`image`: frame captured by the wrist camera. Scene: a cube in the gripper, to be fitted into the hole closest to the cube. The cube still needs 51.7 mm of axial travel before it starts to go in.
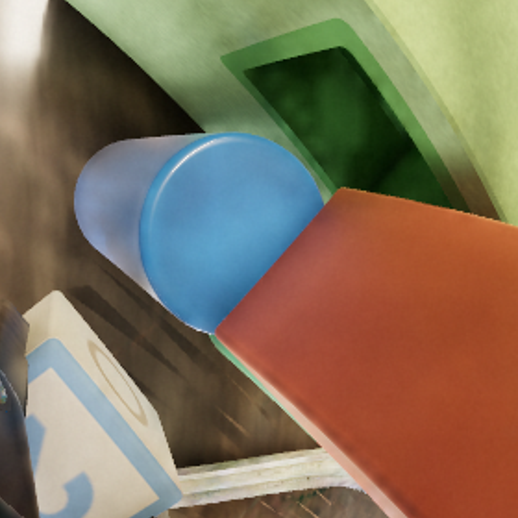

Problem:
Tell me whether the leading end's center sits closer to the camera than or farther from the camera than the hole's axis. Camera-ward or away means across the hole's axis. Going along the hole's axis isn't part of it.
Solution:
farther
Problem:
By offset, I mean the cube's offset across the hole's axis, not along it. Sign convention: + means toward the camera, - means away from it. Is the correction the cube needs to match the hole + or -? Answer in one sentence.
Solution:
The correction is +.
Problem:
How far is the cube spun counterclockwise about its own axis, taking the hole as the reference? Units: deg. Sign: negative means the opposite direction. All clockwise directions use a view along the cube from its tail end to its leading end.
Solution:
+6
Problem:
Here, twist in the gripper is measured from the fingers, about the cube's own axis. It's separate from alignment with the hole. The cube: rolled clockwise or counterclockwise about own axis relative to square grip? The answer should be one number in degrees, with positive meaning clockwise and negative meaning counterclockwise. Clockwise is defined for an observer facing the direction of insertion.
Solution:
-1
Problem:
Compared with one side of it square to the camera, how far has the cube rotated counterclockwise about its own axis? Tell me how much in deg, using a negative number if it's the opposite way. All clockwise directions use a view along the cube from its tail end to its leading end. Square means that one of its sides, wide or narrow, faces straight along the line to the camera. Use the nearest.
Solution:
-19
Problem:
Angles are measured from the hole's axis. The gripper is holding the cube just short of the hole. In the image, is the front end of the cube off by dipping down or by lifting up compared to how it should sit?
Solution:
down
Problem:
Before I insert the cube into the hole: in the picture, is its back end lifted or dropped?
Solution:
Lifted
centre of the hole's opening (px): (351, 143)
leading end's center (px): (118, 382)
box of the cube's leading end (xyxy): [54, 286, 188, 500]
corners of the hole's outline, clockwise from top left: (240, 70), (345, 45), (470, 240), (351, 209)
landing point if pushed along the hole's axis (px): (340, 152)
